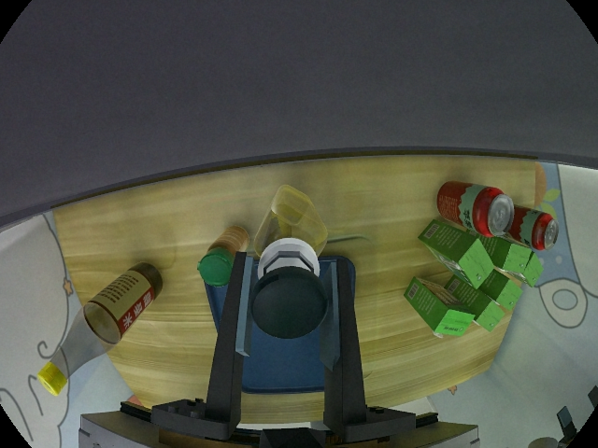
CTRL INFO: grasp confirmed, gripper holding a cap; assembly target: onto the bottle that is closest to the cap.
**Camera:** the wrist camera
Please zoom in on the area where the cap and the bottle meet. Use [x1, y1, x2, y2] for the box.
[200, 250, 340, 390]
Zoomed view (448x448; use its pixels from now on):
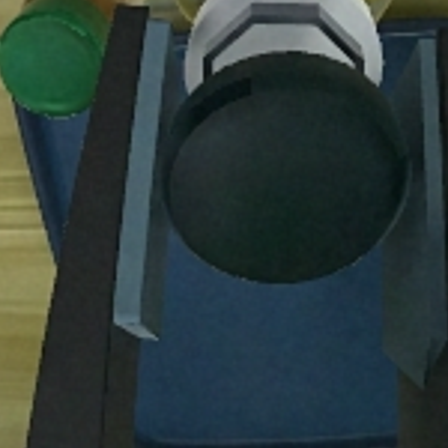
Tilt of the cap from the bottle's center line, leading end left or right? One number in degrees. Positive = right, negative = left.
-1
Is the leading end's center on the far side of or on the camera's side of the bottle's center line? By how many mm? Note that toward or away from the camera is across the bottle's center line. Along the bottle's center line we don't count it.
0.0 mm
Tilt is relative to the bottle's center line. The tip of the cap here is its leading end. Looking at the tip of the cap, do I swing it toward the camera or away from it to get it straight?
Toward
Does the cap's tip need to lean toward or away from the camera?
It needs to lean toward the camera.
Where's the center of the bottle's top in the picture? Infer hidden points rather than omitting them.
(283, 89)
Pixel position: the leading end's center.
(283, 160)
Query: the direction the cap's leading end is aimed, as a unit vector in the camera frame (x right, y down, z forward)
[-0.06, -0.17, 0.98]
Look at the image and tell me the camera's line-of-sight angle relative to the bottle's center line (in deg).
28
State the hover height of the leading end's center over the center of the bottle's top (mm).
20.5
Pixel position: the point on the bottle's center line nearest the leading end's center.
(283, 160)
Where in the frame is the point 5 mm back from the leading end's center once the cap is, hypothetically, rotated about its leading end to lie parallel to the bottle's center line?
(283, 181)
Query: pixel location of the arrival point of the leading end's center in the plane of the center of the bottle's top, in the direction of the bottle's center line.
(283, 89)
